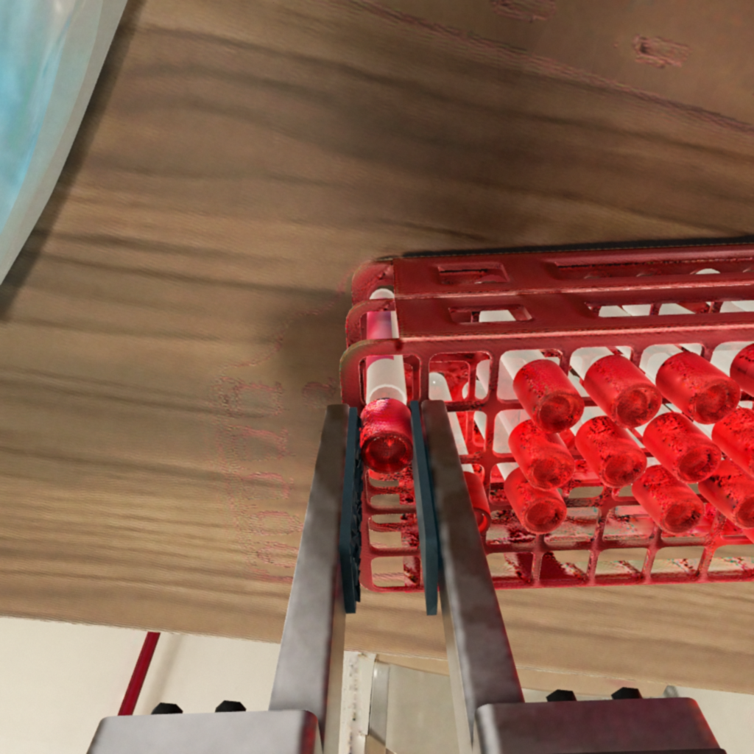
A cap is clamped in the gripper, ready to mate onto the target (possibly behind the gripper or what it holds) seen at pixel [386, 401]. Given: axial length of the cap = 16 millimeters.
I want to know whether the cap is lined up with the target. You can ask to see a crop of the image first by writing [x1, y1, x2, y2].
[320, 350, 450, 480]
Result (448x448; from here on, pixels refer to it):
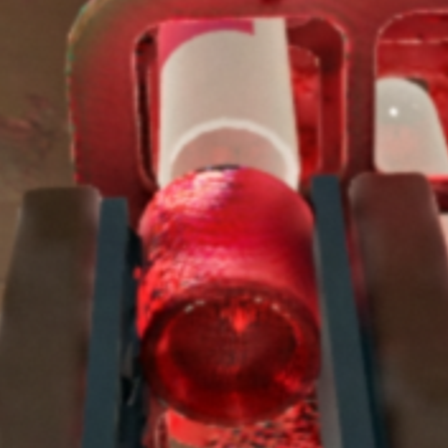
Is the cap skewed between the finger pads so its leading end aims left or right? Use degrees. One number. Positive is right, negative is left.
0
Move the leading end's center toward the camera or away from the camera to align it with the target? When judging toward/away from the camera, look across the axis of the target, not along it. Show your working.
Leading end at (227, 239), target at (228, 177)
Gap along the axis ≈ 1.5 mm
Pushed straight on, it lands at (227, 228)
Its miss has a component of 51.0 px away from the camera
Scale that way ≈ 10.26 px/mm
Offset = 51.0 / 10.26 = 5.0 mm
Answer: Toward
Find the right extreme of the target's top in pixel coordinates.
(300, 175)
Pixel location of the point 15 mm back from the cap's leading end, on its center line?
(231, 347)
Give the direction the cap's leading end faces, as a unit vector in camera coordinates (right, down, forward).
[-0.01, -0.48, 0.88]
